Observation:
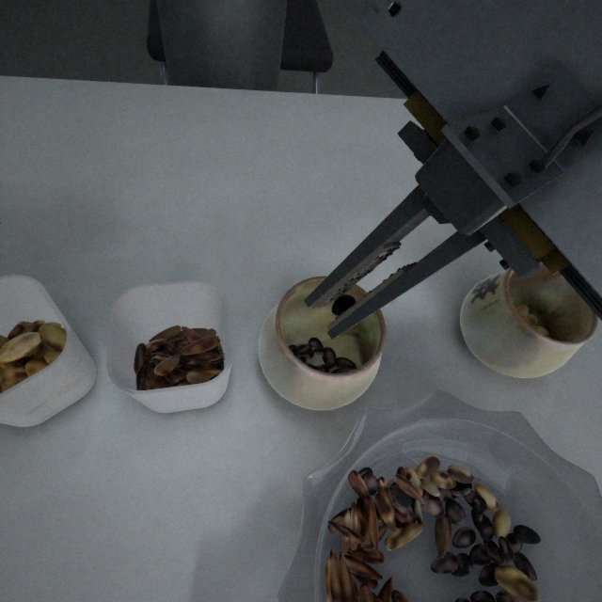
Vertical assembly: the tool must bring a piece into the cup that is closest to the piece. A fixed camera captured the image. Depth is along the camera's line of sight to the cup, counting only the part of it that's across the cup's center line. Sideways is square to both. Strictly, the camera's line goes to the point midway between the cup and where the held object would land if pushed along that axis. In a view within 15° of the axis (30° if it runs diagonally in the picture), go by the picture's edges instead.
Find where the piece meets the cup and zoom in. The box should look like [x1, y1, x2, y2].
[240, 250, 430, 440]
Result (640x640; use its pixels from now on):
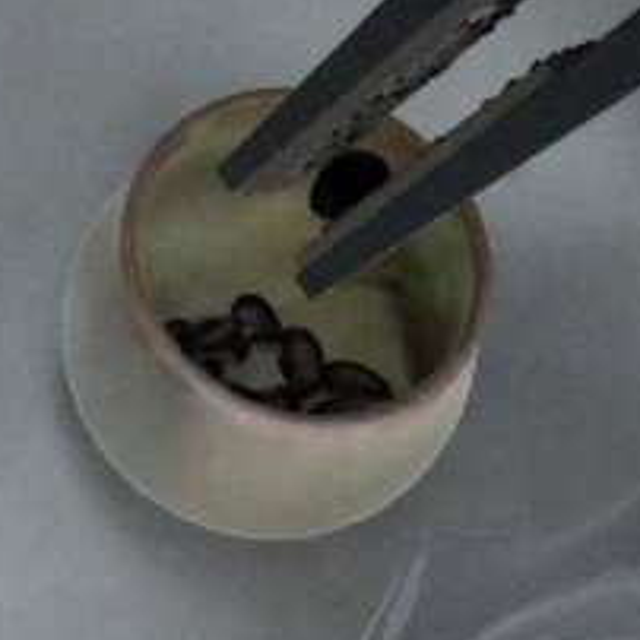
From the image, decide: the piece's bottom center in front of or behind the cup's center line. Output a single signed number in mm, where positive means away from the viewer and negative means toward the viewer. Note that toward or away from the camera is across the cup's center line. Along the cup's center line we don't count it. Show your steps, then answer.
Bottom at (347, 189), cup at (310, 246)
Gap along the axis ≈ 25.7 mm
Pushed straight in, it lands at (310, 258)
Its miss has a component of 11.5 px toward the viewer
Scale that way ≈ 5.14 px/mm
Offset = 11.5 / 5.14 = 2.2 mm
=> -2.2
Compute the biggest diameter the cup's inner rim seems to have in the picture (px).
353
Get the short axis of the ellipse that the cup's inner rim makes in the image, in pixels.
308
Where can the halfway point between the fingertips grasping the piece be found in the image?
(307, 211)
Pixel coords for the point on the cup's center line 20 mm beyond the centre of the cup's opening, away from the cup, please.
(338, 192)
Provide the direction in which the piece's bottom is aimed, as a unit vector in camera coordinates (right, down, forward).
[-0.16, 0.38, 0.91]
